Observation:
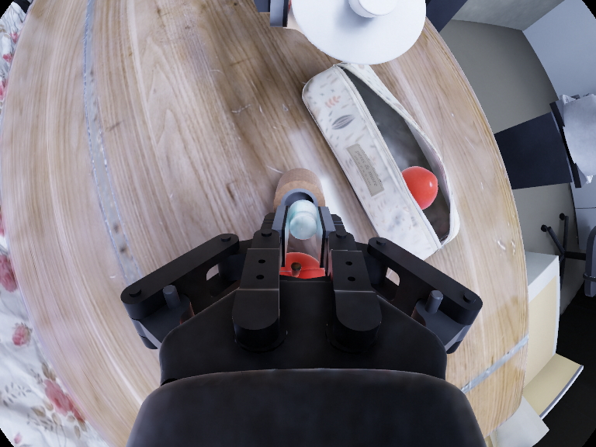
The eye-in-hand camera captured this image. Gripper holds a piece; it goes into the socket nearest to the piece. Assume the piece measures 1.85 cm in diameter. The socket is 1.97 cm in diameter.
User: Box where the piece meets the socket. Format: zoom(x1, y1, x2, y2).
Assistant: zoom(270, 170, 370, 270)
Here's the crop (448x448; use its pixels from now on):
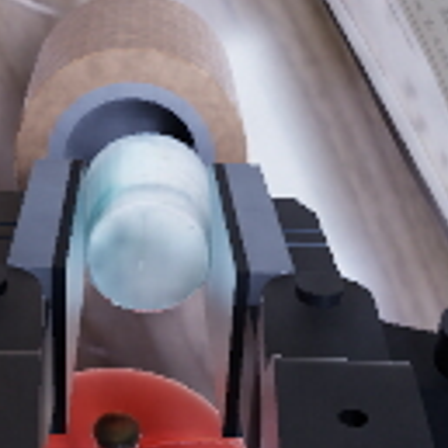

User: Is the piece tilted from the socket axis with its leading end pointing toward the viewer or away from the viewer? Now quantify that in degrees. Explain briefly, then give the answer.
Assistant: Leading end at (147, 193)
10 mm back along its center line: (147, 224)
If it were straight, that would be at (147, 224)
The difference has a component of 0.0 px away from the viewer
At about 6.6 px/mm, that's 0.0 / 6.6 = 0.0 mm
Its back end leans asin(0.0 / 10) = 0° that way
So: 0 deg

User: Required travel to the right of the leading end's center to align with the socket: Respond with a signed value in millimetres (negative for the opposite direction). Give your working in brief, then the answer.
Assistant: Leading end at (147, 193), socket at (130, 161)
Gap along the axis ≈ 4.5 mm
Pushed straight in, it lands at (147, 180)
Its miss has a component of 16.6 px to the right
Scale that way ≈ 6.83 px/mm
Offset = 16.6 / 6.83 = 2.4 mm
So: -2.4

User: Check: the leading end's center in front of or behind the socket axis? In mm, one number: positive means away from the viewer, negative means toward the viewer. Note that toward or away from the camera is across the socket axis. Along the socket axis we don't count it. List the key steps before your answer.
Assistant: Leading end at (147, 193), socket at (130, 161)
Gap along the axis ≈ 4.5 mm
Pushed straight in, it lands at (147, 180)
Its miss has a component of 18.9 px away from the viewer
Scale that way ≈ 6.24 px/mm
Offset = 18.9 / 6.24 = 3.0 mm
So: 3.0

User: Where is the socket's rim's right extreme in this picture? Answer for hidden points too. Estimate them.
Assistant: (198, 162)

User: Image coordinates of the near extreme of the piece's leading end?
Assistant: (148, 133)

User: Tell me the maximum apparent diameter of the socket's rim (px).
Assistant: 135 px

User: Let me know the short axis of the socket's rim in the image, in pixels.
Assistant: 123 px

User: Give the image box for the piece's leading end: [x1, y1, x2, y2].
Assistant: [83, 134, 211, 250]
